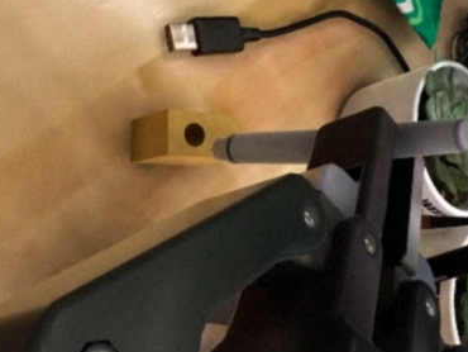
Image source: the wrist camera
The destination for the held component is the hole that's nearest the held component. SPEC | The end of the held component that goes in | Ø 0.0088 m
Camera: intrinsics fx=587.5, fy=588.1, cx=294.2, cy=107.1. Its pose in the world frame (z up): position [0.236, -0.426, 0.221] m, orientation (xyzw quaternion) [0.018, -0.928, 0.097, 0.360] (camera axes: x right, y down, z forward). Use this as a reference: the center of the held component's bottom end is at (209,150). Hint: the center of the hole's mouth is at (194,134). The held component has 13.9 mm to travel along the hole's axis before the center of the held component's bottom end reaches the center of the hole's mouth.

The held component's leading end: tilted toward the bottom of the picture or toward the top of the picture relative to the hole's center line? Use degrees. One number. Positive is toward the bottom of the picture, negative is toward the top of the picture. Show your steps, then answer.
Leading end at (209,150)
50 mm back along its center line: (307,145)
If it were straight, that would be at (303,131)
The difference has a component of 14.4 px toward the bottom of the picture
At about 3.31 px/mm, that's 14.4 / 3.31 = 4.4 mm
Its tail end leans asin(4.4 / 50) = 5° that way, so its leading end points toward the top of the picture
Answer: -5
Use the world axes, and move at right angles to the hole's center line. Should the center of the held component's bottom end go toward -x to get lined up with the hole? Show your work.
Move toward the bottom of the picture ≈ -6.8 mm, along [-0.25, 0.97, 0.00]
Move away from the viewer ≈ 4.4 mm, along [-0.97, -0.25, 0.00]
x: -6.8 × -0.25 + 4.4 × -0.97 = -2.6 mm
Answer: yes
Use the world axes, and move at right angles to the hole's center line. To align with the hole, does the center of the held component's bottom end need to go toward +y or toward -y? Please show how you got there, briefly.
Move toward the bottom of the picture ≈ -6.8 mm, along [-0.25, 0.97, 0.00]
Move away from the viewer ≈ 4.4 mm, along [-0.97, -0.25, 0.00]
y: -6.8 × 0.97 + 4.4 × -0.25 = -7.7 mm
Answer: -y
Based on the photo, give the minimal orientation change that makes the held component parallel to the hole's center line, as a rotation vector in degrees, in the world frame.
[5, 2, 0]
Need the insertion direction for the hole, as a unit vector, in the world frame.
[0.00, 0.00, -1.00]
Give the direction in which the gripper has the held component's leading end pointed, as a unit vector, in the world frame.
[0.03, -0.08, -1.00]
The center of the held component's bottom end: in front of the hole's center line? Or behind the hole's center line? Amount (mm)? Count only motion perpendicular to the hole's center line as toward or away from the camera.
4.4 mm in front
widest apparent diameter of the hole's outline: 24 px
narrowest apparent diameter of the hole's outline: 20 px
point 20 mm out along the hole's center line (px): (225,127)
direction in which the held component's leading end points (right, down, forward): [-0.69, 0.08, 0.71]
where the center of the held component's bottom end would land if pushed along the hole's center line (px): (189,154)
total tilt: 5°
